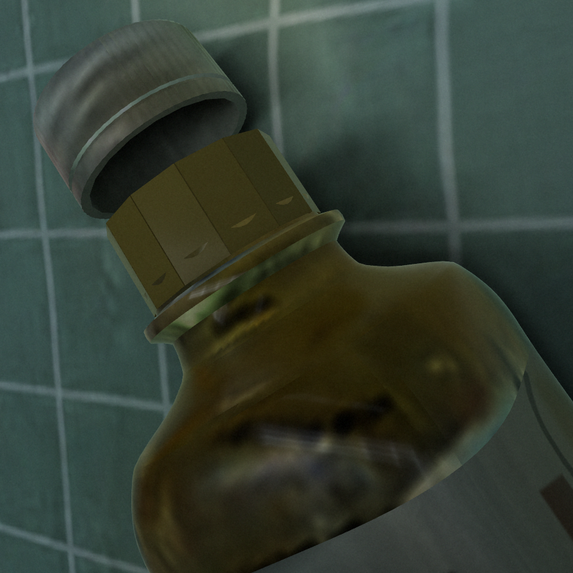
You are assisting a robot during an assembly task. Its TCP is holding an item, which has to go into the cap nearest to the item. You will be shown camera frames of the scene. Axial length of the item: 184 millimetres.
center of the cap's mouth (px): [167, 158]
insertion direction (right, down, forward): [-0.57, -0.78, 0.27]
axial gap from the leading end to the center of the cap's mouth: 13 mm
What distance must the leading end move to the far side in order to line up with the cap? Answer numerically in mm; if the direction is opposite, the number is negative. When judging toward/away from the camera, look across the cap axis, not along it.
14
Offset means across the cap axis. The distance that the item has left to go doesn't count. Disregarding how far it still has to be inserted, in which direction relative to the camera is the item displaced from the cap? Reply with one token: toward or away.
toward
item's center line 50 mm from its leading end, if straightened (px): [352, 416]
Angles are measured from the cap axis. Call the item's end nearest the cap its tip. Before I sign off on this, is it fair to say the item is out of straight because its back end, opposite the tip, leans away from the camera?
Yes
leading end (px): [188, 185]
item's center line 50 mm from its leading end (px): [336, 423]
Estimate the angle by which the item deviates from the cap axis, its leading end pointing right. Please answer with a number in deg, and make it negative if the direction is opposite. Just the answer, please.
3
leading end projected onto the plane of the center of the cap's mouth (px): [153, 135]
